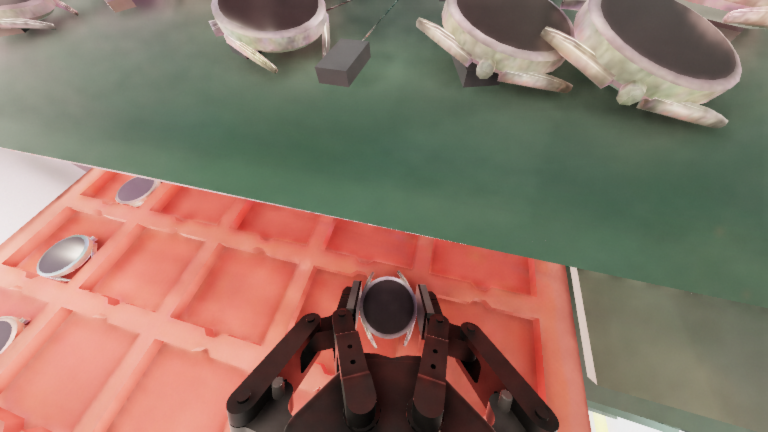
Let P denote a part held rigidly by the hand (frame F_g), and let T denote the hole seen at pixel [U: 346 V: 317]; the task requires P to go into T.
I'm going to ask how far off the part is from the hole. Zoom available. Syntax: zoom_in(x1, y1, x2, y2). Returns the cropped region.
zoom_in(170, 72, 530, 432)
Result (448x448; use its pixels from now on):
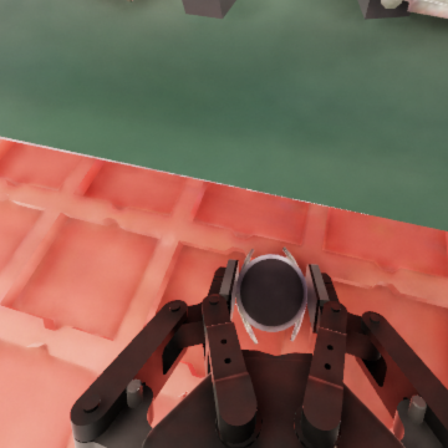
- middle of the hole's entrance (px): (220, 305)
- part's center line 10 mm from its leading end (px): (271, 290)
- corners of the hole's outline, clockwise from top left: (181, 234), (298, 262), (272, 401), (130, 355)
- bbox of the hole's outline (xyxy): [130, 234, 298, 401]
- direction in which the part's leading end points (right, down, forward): [-0.05, 0.45, 0.89]
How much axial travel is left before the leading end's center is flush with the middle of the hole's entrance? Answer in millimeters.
Can't tell exactly when looking along the axis: about 0 to 21 mm. A look from the side would help.
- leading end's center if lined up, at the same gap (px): (218, 304)
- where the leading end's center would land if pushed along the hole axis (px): (271, 293)
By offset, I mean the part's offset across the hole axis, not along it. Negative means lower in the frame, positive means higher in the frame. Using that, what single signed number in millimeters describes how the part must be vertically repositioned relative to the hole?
-7 mm
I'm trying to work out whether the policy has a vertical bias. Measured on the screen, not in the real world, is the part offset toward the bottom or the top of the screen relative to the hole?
Top
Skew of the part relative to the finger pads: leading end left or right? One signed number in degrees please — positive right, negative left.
-1
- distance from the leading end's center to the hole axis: 35 mm
